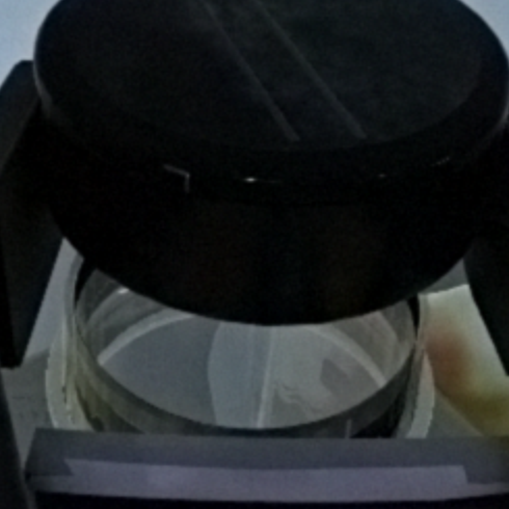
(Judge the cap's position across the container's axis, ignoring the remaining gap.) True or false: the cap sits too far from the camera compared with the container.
True
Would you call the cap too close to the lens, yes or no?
No
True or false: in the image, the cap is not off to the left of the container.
True
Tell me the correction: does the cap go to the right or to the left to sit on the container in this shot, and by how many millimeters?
To the left, 1 millimeter
